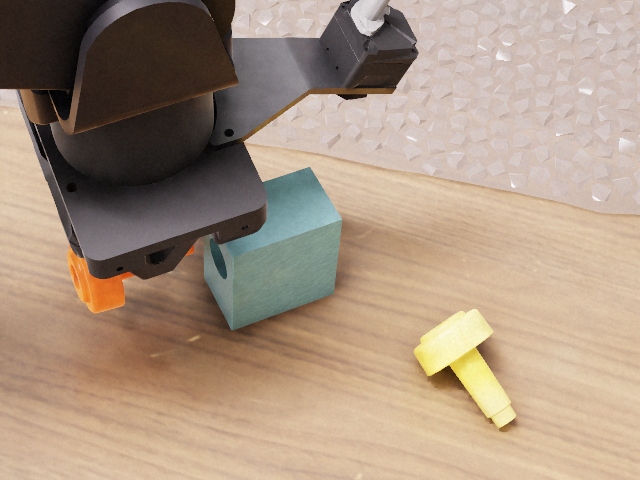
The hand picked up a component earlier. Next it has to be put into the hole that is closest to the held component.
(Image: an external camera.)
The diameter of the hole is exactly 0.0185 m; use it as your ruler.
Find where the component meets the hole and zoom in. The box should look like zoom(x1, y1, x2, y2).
zoom(150, 170, 290, 310)
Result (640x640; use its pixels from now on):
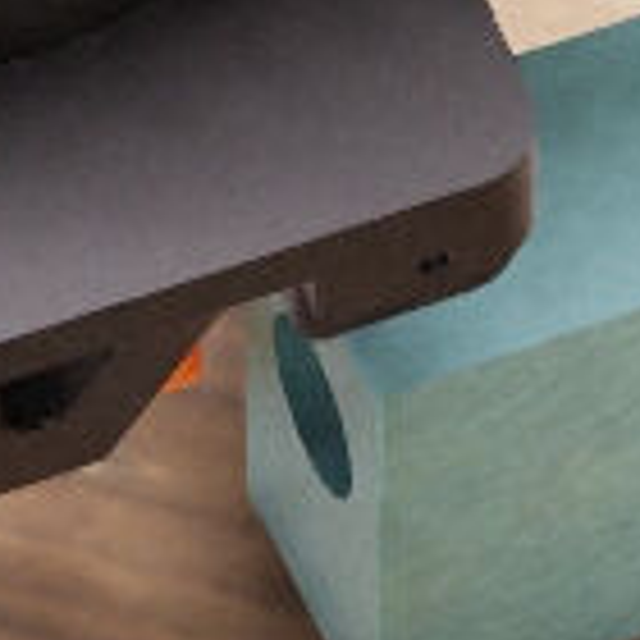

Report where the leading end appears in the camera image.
(184, 330)

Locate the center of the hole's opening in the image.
(312, 405)

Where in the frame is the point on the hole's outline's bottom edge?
(344, 501)

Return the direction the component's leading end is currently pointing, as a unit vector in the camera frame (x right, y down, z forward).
[0.90, -0.28, 0.32]

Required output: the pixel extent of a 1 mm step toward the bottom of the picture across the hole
10.9

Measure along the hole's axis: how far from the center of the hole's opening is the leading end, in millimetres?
9.2 mm

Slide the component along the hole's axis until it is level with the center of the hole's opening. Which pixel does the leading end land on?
(277, 299)

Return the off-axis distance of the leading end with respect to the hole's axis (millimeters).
10.3
